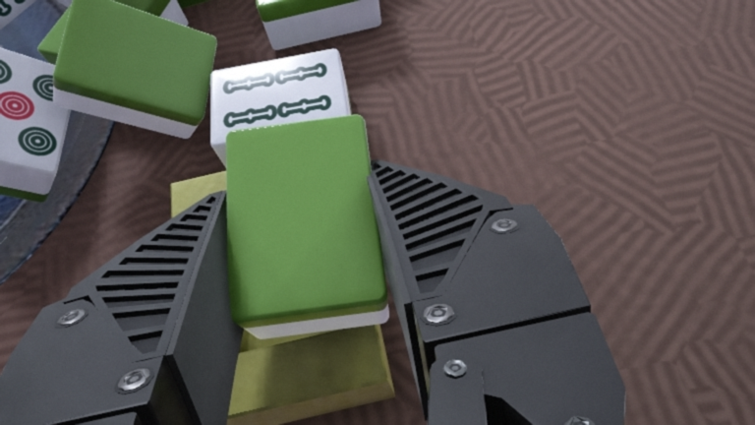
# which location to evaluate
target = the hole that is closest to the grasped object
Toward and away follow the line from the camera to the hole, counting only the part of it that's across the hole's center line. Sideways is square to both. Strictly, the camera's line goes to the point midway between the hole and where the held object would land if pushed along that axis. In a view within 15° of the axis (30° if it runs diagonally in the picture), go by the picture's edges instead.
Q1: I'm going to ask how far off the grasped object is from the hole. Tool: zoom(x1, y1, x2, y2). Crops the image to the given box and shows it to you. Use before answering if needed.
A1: zoom(120, 10, 510, 400)
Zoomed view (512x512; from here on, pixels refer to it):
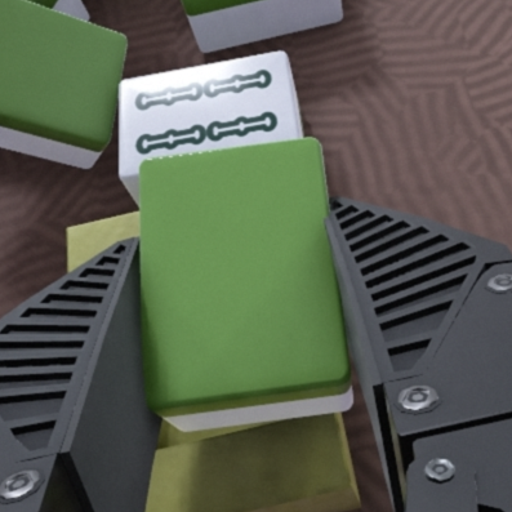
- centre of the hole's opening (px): (200, 330)
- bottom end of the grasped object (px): (257, 306)
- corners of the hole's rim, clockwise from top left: (117, 255), (261, 221), (297, 416), (131, 455)
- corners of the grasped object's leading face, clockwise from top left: (170, 214), (326, 194), (354, 411), (177, 434)
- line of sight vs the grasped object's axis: 21°
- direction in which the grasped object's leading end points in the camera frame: [0.04, 0.39, 0.92]
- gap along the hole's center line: 12.9 mm
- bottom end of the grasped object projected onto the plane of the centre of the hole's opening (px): (268, 329)
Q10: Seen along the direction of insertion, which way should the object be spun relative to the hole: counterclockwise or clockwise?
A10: It should be spun counterclockwise.
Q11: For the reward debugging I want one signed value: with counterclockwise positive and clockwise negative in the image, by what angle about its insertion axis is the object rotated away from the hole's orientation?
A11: -5°
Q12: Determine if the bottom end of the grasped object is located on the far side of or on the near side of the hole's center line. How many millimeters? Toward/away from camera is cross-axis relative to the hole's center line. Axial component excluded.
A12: near side, 8.8 mm
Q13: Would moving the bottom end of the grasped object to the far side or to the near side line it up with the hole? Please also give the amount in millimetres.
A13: far side, 8.8 mm
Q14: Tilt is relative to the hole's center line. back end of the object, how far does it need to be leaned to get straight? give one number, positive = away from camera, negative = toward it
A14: +6°
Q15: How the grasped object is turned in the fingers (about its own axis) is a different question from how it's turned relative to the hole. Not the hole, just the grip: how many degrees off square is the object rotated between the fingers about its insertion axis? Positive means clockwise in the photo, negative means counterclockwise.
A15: 5°
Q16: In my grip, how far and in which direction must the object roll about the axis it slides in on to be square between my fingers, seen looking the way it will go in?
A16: 5° counterclockwise
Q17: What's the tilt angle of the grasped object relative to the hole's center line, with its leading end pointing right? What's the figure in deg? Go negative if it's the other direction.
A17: 0
